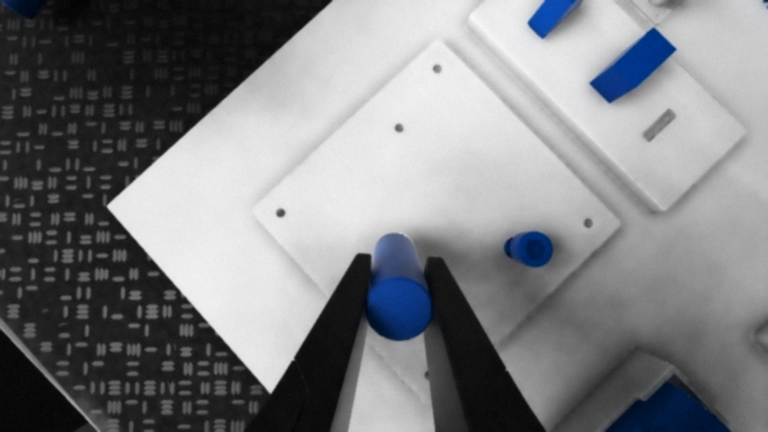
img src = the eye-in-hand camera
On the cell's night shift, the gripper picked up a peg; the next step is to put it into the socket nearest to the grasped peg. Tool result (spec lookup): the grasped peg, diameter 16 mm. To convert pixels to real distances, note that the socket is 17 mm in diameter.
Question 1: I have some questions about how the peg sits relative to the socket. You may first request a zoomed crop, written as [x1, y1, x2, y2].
[320, 200, 440, 320]
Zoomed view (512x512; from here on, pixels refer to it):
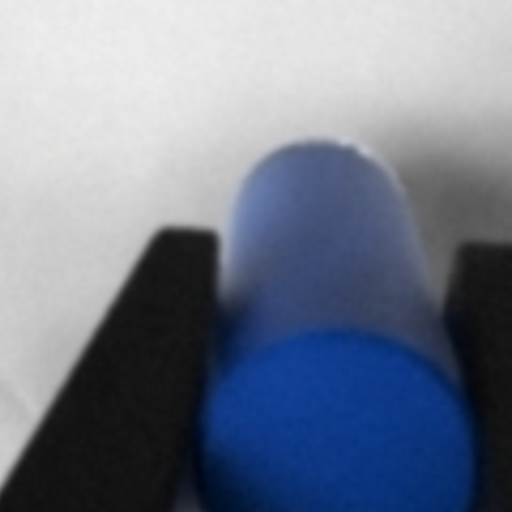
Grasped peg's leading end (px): (320, 230)
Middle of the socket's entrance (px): (321, 227)
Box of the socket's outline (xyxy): [233, 139, 409, 317]
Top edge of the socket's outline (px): (321, 138)
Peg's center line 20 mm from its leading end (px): (325, 302)
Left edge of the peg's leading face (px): (230, 230)
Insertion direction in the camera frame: [0.02, 0.06, 1.00]
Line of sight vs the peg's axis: 16 degrees
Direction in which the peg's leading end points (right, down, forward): [0.01, -0.16, 0.99]
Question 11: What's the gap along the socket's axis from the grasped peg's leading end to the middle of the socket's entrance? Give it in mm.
Hard to tell from nearly end-on: roughly 5 to 20 mm. A side view would help.
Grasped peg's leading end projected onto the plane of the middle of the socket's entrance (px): (318, 222)
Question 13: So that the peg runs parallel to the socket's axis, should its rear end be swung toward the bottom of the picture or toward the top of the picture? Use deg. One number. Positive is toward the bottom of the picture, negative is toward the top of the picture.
-12
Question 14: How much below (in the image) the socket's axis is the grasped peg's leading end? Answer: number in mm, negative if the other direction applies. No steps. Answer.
-0.5
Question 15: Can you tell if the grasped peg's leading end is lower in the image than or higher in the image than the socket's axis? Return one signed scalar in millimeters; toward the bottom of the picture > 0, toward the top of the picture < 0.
-0.5
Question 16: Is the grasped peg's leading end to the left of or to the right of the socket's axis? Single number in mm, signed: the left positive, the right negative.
0.3
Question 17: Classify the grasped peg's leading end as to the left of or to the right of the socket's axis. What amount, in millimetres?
0.3 mm left
